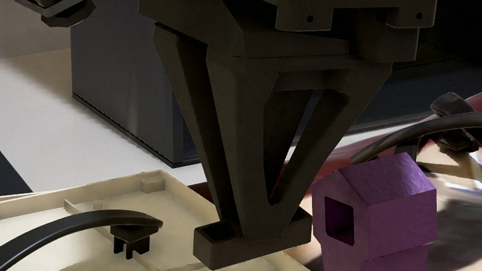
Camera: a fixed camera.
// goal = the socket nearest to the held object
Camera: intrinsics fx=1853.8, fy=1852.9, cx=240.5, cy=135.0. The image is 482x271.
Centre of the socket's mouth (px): (339, 221)
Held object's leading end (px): (302, 221)
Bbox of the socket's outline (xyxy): [324, 195, 354, 247]
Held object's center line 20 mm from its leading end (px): (257, 234)
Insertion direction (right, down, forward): [0.83, -0.19, 0.52]
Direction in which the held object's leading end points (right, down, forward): [0.84, -0.21, 0.50]
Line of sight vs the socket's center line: 56 degrees
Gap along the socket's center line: 15.1 mm
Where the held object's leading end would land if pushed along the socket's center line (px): (335, 213)
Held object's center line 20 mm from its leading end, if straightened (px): (258, 233)

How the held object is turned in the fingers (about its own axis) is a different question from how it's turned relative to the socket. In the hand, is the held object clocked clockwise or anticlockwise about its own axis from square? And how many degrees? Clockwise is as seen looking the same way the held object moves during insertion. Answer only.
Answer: 8 degrees clockwise

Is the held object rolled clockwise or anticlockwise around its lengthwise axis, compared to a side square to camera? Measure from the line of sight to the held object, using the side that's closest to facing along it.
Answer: Clockwise

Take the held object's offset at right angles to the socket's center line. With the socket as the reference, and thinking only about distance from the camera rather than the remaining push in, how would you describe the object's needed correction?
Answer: Closer to the camera

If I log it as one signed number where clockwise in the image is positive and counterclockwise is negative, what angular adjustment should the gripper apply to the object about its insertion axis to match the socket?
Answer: -12°

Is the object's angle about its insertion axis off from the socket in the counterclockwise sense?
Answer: No.
